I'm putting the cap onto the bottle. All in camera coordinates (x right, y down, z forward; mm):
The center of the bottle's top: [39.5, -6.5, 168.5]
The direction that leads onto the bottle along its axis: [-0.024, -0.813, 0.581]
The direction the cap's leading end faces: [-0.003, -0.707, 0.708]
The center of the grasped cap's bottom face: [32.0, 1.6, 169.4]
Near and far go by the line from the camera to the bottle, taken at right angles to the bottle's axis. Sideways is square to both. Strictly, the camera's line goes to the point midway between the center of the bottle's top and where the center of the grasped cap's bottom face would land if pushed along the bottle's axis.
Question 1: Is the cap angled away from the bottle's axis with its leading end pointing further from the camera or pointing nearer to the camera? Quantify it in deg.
Further, 9 deg
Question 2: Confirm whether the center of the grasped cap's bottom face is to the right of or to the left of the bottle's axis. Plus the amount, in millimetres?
Left, 8.8 mm
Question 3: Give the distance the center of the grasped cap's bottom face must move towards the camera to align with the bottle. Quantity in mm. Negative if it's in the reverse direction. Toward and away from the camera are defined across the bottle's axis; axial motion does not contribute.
3.2
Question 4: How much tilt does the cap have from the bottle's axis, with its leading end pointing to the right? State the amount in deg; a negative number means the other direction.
-1
